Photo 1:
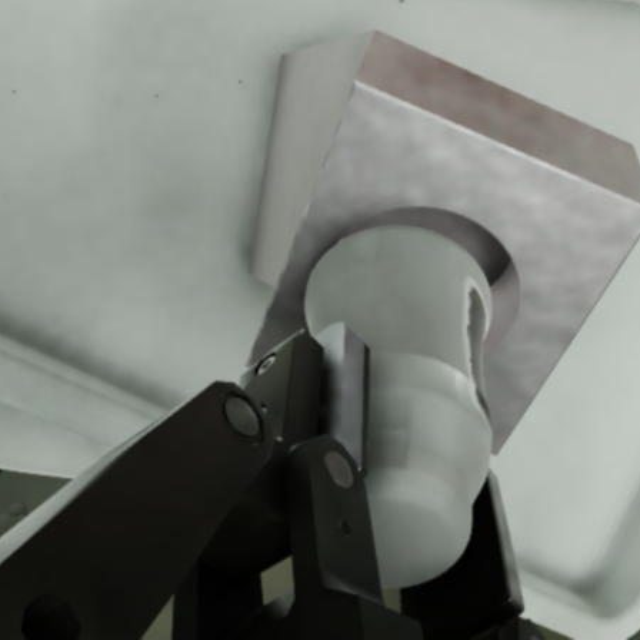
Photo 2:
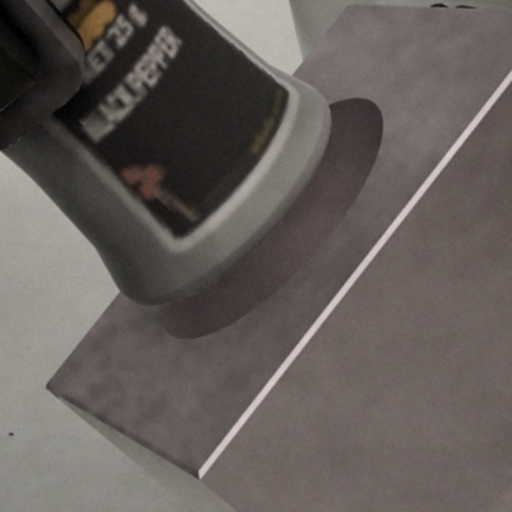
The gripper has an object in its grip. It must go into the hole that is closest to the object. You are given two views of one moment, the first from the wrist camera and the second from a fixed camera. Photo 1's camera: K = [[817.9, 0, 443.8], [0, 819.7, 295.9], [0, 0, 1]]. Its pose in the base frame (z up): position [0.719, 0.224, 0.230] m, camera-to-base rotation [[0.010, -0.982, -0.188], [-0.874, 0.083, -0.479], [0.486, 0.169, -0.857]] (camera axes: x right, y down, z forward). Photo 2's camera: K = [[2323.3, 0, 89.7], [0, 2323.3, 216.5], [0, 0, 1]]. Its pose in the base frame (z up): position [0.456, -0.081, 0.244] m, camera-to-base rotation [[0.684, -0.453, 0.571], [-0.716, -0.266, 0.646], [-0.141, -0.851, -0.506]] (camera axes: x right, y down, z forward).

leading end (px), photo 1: (398, 305)
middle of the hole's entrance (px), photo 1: (421, 294)
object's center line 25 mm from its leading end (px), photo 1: (395, 371)
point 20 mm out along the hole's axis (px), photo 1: (415, 344)
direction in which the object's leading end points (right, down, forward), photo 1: [-0.02, -0.55, 0.83]
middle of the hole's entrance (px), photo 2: (268, 216)
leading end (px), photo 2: (226, 199)
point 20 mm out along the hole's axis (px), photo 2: (177, 135)
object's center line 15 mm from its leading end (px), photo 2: (162, 137)
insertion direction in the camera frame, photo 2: [0.72, 0.62, 0.30]
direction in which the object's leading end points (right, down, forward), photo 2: [0.69, 0.63, 0.36]
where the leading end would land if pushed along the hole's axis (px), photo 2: (251, 221)
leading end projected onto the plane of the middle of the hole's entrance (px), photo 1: (400, 292)

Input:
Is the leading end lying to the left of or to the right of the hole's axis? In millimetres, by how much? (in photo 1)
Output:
left, 5.1 mm

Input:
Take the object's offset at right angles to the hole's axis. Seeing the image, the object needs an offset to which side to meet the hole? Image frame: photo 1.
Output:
The right

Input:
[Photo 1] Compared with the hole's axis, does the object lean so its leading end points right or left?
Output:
left

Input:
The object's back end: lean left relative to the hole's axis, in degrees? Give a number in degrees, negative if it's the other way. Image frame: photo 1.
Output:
-4

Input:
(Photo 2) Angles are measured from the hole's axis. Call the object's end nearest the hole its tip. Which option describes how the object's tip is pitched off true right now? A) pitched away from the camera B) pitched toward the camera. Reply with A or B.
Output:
A

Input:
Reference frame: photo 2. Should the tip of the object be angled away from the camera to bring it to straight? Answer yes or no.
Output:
no

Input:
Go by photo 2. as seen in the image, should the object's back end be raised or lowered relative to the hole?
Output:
it should be lowered.

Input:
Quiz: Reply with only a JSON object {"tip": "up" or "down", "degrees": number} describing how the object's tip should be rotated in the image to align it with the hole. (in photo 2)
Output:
{"tip": "up", "degrees": 2}
